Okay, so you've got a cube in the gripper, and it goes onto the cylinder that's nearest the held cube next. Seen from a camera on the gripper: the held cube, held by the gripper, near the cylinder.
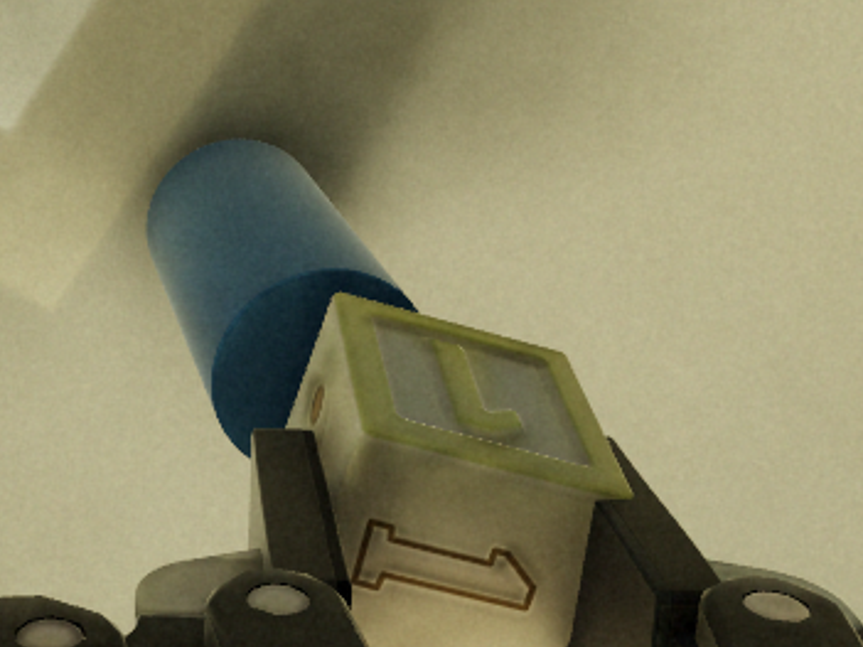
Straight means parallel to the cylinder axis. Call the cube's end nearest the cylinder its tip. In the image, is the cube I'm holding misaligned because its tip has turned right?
Yes
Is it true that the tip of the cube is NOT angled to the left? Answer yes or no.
yes
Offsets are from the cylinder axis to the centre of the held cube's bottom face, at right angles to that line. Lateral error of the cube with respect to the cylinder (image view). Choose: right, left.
Right
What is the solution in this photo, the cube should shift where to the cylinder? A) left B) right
A
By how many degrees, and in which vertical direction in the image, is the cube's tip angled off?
4° up
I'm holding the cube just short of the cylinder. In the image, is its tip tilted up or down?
Up
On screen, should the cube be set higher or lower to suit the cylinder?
higher
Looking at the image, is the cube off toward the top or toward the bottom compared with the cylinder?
It's off toward the bottom of the image.
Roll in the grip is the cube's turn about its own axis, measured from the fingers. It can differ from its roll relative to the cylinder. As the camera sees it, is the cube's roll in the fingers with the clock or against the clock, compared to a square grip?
with the clock
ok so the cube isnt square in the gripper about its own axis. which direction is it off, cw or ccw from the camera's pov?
cw
